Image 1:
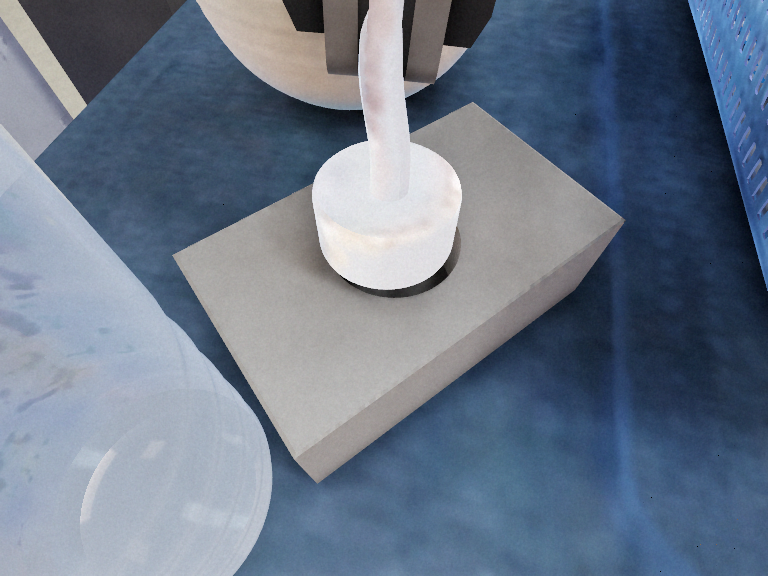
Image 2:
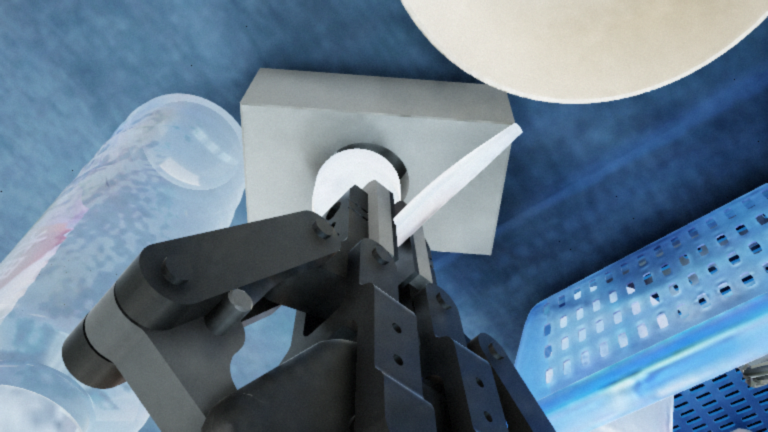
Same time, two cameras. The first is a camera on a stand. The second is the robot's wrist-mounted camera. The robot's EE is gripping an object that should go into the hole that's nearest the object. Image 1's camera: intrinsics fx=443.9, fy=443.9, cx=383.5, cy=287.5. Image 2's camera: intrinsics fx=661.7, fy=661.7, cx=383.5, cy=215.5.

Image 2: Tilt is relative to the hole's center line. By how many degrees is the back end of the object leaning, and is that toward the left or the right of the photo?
2°, toward the right.
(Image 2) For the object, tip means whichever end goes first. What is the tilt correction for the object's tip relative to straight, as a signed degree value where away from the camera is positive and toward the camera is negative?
-3°
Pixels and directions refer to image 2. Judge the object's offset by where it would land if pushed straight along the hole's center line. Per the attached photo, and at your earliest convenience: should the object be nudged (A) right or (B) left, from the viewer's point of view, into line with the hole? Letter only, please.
A
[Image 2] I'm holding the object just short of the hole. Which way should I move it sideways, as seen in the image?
Right.
